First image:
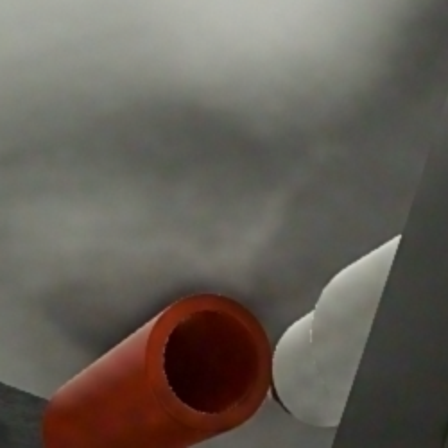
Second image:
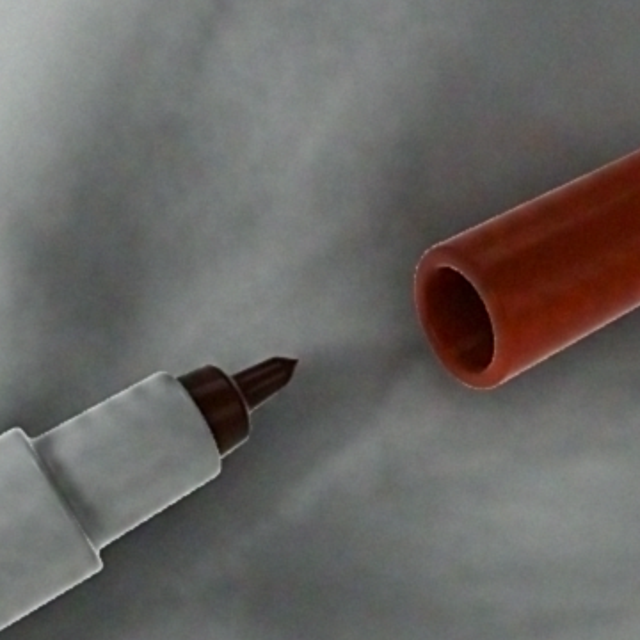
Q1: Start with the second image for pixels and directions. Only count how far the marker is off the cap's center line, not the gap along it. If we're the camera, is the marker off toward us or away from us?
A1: toward us
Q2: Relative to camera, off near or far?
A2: Near
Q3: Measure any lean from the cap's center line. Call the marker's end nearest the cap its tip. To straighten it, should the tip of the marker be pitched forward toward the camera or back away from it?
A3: The tip should be pitched forward toward the camera.
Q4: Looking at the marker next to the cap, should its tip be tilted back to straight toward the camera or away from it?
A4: Its tip should be tilted back toward the camera.
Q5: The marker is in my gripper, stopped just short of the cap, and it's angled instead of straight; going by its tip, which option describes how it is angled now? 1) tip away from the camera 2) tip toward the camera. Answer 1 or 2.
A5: 1
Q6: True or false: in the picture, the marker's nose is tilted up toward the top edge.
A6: True
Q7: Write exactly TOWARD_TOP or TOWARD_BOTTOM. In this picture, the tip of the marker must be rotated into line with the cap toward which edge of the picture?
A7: TOWARD_BOTTOM
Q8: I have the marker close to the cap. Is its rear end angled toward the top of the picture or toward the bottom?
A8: Bottom
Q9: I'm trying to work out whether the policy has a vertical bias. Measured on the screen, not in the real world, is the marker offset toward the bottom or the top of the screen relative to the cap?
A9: Top
